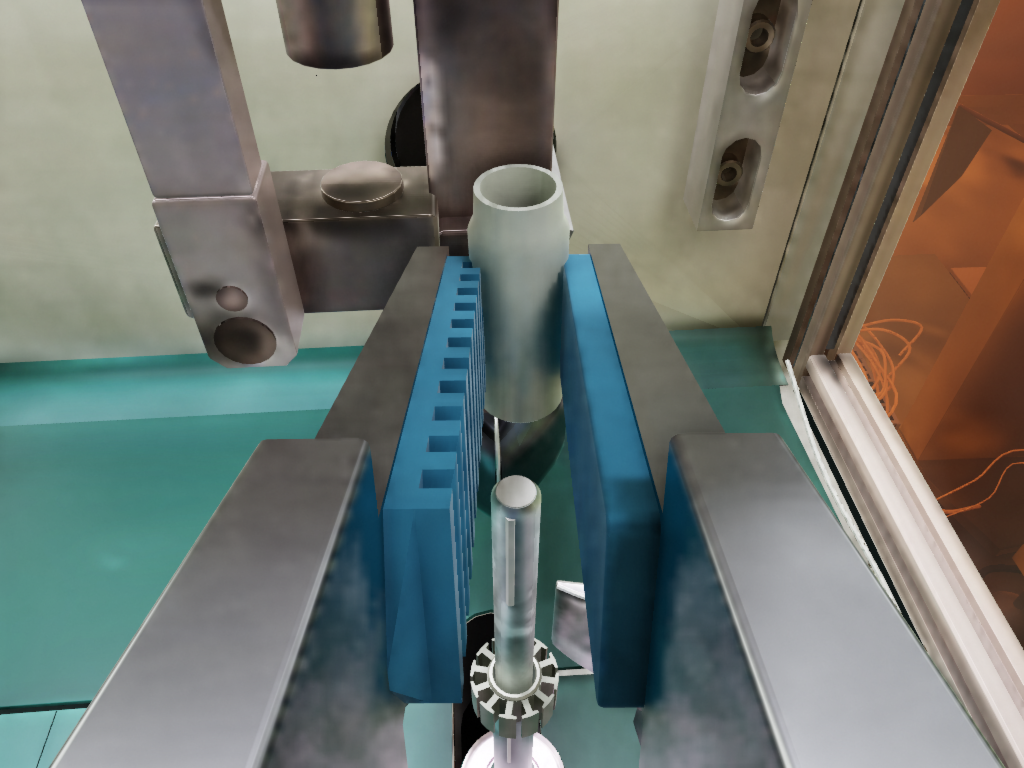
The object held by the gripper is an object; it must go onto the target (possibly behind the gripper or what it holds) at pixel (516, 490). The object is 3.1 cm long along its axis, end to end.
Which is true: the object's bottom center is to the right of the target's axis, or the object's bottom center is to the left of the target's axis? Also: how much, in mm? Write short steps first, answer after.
Bottom at (520, 394), target at (516, 490)
Gap along the axis ≈ 17.7 mm
Pushed straight on, it lands at (519, 478)
Its miss has a component of 2.7 px to the right
Scale that way ≈ 6.86 px/mm
Offset = 2.7 / 6.86 = 0.4 mm
Answer: 0.4 mm right

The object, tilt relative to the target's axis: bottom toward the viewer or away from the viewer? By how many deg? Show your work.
If it were straight, the object would be seen about 45° from end-on
It's seen about 44° from end-on
Its top leans 45 - 44 = 1° toward the viewer, so its bottom points away from the viewer
Answer: 1° away

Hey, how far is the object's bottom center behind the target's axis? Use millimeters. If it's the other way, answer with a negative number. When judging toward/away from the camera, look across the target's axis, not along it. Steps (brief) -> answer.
Bottom at (520, 394), target at (516, 490)
Gap along the axis ≈ 17.7 mm
Pushed straight on, it lands at (519, 478)
Its miss has a component of 12.2 px away from the viewer
Scale that way ≈ 5.46 px/mm
Offset = 12.2 / 5.46 = 2.2 mm
Answer: 2.2

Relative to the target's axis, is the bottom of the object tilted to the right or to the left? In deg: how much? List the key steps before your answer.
Bottom at (520, 394)
30 mm back along its center line: (517, 190)
If it were straight, that would be at (523, 190)
The difference has a component of 5.6 px to the left
At about 9.7 px/mm, that's 5.6 / 9.7 = 0.6 mm
Its top leans asin(0.6 / 30) = 1° that way, so its bottom points to the right
Answer: 1° right
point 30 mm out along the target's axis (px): (517, 334)
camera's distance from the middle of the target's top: 11.2 cm
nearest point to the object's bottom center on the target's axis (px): (517, 406)
